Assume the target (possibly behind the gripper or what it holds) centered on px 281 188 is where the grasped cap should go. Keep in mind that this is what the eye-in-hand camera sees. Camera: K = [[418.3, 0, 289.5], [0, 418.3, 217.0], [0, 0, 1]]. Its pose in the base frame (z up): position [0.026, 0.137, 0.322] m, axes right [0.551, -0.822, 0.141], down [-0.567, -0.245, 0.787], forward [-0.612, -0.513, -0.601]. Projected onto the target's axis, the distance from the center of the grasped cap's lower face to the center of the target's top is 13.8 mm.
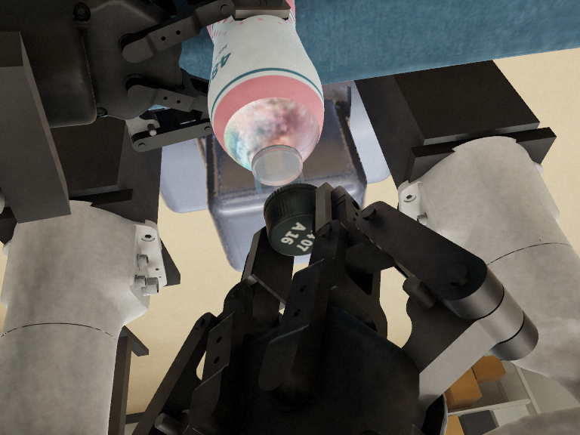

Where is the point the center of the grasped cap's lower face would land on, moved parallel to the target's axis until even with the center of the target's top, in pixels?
(291,185)

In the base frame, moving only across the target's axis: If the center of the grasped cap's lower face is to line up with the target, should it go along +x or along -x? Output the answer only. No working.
-x

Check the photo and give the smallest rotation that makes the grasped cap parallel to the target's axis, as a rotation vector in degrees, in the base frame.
[3, -5, 0]

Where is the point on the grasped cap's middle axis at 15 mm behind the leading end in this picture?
(300,230)

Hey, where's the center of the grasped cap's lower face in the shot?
(295,207)

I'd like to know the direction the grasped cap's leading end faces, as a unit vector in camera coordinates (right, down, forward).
[-0.15, -0.72, 0.68]

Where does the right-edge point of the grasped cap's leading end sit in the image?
(327,201)

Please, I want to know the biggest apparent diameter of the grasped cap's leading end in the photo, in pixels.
65 px

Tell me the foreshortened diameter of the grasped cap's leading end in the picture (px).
45 px

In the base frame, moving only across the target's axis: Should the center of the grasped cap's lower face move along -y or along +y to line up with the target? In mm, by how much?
+y, 3.8 mm

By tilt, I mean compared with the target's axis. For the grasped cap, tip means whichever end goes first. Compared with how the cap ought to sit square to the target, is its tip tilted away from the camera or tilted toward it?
Away from the camera

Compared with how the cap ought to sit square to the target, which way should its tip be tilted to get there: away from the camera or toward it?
Toward it

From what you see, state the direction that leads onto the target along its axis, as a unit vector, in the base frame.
[0.00, 0.00, -1.00]
